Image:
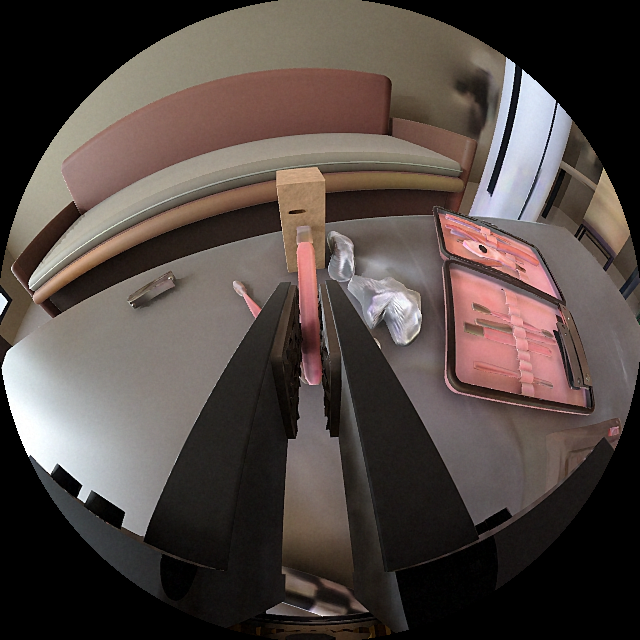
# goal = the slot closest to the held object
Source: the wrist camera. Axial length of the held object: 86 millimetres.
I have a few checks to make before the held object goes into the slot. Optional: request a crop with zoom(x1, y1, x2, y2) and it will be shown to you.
zoom(260, 180, 360, 280)
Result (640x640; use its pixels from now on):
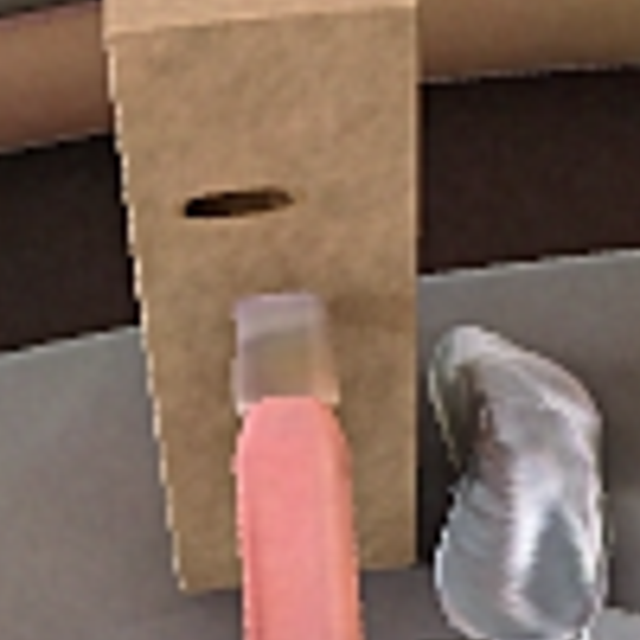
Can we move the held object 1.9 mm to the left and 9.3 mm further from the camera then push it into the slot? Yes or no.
No. That move goes the wrong way. Swing the held object's rear end 5.6° to the right and 8.3° nearer to the camera, pivoting on its leading end. Shift the held object 1.9 mm to the left and 9.3 mm nearer to the camera. Then guide it straight in.
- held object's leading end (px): x=282, y=299
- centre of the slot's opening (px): x=238, y=203
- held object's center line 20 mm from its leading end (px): x=291, y=454
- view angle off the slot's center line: 26.0°
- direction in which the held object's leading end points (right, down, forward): [-0.08, -0.89, 0.45]
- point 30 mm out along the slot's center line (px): x=274, y=383
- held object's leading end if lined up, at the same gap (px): x=241, y=215
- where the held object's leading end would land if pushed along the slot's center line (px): x=279, y=286
